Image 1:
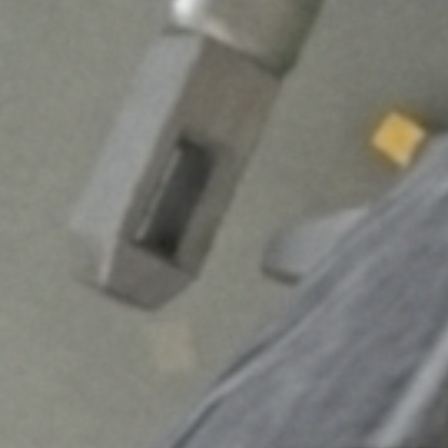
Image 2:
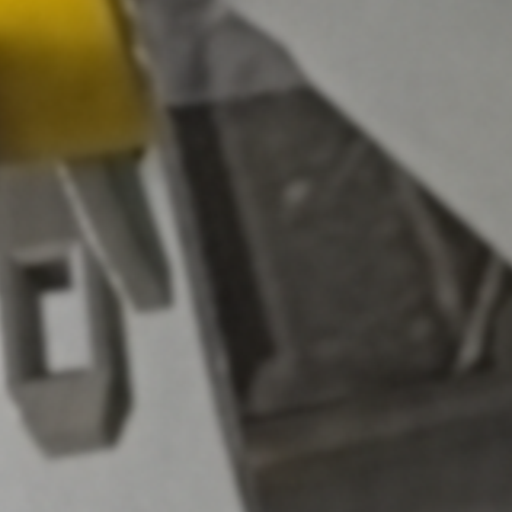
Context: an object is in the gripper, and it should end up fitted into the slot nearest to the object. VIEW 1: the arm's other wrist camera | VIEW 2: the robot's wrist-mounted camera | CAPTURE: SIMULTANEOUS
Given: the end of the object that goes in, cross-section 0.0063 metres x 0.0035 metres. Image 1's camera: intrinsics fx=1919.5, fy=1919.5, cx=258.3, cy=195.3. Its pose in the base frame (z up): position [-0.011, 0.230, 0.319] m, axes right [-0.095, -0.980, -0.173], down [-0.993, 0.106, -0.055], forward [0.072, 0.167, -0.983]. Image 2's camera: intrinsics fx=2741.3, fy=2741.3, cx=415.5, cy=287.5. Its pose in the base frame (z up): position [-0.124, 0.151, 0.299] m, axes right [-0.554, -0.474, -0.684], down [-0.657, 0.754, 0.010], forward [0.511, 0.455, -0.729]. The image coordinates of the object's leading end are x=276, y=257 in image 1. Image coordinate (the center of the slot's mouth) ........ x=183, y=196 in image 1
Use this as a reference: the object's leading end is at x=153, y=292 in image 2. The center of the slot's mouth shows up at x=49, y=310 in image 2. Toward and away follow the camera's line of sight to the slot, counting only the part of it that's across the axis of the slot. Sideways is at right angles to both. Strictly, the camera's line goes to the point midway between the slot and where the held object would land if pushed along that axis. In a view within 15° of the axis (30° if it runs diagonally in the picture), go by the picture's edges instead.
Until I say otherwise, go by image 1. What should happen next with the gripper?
Tilt the object's rear end 8° down in the image and 3° toward the camera, pivoting on its leading end. Shift the object 3.8 mm up in the image and 8.0 mm toward the camera. Then push it straight in.

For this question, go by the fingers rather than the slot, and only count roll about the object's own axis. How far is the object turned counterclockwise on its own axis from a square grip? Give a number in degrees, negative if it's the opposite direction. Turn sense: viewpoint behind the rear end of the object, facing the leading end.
-3

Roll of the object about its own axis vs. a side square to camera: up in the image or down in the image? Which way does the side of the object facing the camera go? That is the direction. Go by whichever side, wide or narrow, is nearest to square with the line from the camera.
Up
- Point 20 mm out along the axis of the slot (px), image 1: x=313, y=215
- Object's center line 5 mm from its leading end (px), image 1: x=311, y=255
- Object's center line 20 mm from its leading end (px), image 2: x=95, y=154
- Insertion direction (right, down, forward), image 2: [0.10, 0.36, 0.93]
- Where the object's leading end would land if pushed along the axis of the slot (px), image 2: x=161, y=307
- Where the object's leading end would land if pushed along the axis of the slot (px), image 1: x=256, y=253

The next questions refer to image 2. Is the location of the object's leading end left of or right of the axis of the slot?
Right

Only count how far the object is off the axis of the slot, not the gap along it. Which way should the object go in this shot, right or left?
It should go left.
